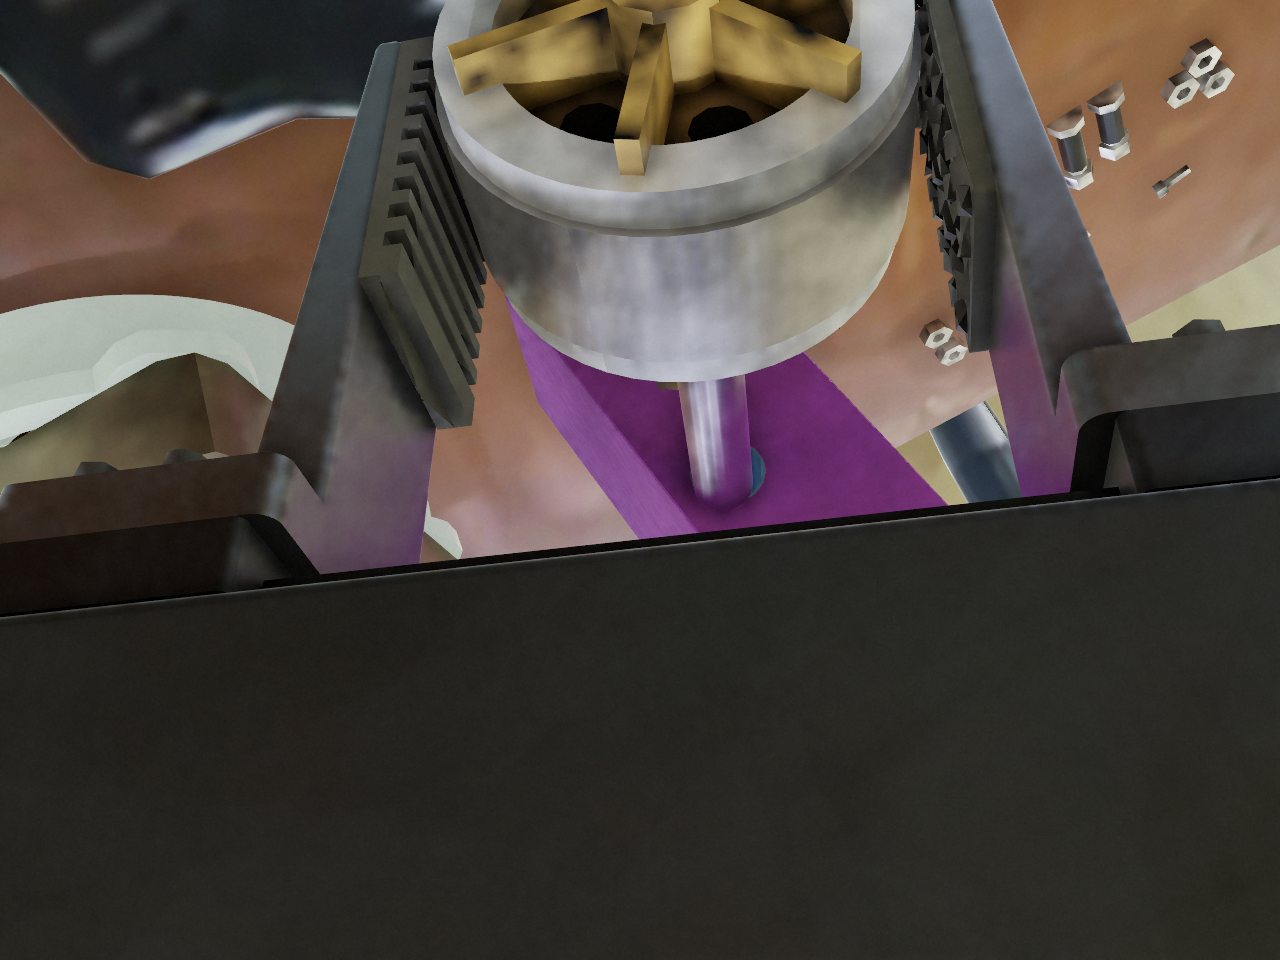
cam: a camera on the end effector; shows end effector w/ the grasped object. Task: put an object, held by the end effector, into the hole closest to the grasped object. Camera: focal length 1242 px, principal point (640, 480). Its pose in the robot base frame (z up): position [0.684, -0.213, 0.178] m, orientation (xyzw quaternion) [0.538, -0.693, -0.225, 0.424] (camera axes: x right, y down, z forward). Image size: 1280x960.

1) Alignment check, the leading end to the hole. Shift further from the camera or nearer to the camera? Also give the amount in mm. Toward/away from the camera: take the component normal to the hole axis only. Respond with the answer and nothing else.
further, 2.8 mm

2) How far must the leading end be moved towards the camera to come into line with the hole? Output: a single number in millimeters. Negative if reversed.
-2.8

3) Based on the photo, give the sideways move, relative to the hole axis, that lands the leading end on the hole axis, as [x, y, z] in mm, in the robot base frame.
[0.1, -1.7, -2.3]

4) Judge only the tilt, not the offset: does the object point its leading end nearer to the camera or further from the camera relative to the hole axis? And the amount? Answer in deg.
0°

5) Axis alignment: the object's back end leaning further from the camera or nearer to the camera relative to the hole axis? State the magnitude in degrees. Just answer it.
0°

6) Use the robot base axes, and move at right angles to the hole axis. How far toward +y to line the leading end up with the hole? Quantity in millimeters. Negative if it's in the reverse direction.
-1.7

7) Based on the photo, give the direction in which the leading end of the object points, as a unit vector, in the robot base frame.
[-1.00, -0.06, -0.01]

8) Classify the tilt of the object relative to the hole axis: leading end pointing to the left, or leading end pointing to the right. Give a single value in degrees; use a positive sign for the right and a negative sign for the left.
0

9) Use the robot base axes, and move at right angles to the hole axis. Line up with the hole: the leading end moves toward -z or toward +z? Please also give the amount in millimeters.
-z, 2.3 mm

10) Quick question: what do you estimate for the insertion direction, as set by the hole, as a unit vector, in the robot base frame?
[-1.00, -0.06, 0.00]
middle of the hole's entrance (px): (727, 471)
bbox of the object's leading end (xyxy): [694, 460, 752, 509]
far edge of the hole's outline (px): (724, 442)
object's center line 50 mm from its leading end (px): (700, 287)
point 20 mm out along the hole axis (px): (720, 401)
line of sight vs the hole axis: 33°
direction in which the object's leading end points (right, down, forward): [0.12, 0.53, 0.84]

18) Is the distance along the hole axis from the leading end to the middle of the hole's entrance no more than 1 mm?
yes
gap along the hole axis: 0.4 mm
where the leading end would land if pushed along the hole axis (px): (723, 486)
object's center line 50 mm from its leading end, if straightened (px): (701, 285)
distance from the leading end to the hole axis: 2.9 mm
